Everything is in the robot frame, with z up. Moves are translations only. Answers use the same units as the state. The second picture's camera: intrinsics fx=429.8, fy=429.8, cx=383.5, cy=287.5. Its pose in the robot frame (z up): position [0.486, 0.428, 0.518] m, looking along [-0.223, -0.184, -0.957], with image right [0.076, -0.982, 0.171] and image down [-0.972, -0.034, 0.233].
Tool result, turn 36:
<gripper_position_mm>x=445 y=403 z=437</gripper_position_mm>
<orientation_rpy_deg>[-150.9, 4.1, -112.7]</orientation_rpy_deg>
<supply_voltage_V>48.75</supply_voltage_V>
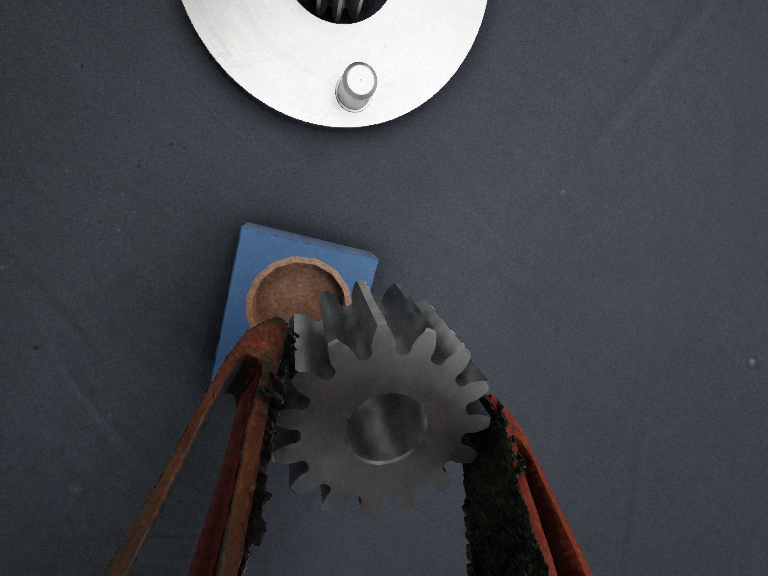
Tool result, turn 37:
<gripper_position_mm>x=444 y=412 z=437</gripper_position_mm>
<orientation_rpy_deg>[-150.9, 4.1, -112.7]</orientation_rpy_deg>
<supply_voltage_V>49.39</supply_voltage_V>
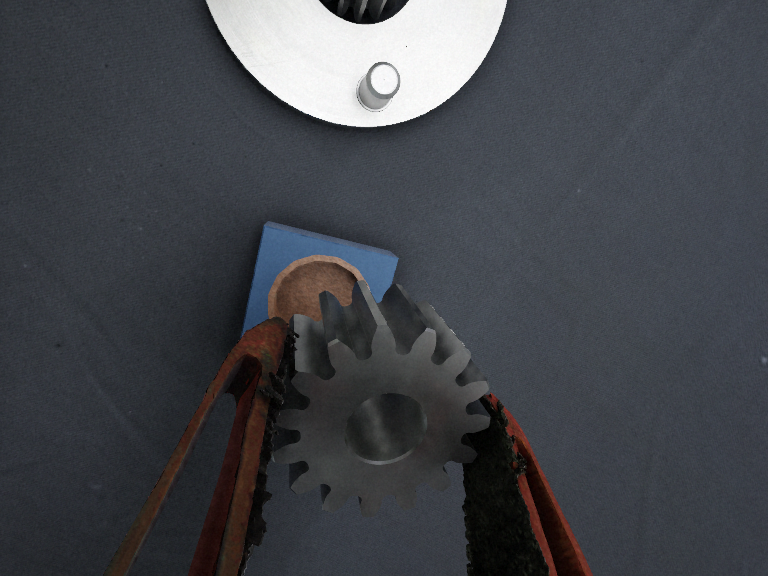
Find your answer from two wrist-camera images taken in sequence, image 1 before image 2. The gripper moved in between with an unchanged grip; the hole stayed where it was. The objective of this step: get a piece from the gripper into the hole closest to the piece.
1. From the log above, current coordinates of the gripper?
x=444 y=412 z=437
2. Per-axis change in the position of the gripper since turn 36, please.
x=-1 y=9 z=0
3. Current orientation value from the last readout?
[-150.9, 4.1, -112.7]
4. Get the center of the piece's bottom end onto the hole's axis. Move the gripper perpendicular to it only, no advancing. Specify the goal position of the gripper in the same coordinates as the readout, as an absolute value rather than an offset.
x=430 y=419 z=437
